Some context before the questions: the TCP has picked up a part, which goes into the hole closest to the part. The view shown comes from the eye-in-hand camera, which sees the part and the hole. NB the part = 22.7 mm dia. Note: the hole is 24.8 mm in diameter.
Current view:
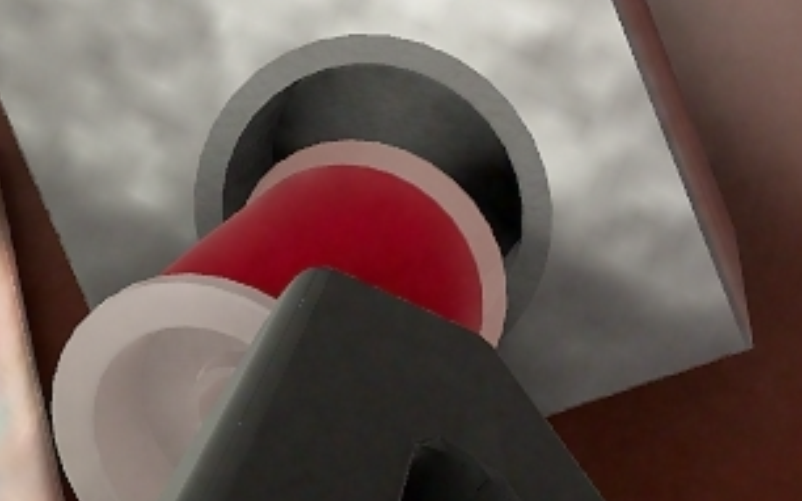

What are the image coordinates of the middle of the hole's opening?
(370, 214)
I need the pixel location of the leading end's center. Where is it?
(371, 274)
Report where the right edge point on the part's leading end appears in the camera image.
(510, 291)
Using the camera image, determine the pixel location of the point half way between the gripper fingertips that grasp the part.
(296, 415)
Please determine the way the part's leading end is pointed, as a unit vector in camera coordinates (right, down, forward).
[0.32, -0.28, 0.91]
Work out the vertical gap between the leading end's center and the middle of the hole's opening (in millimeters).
4.9
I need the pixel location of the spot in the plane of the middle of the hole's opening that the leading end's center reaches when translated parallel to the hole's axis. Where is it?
(382, 256)
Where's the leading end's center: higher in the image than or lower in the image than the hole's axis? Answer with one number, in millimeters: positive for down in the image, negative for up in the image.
3.5
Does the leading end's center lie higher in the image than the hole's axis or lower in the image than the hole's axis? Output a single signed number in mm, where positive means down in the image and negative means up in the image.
3.5
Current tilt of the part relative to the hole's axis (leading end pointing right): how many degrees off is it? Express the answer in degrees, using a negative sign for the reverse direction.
11
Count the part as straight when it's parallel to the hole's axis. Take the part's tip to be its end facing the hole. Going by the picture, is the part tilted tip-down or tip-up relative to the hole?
tip-up
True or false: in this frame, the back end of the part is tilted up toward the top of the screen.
False
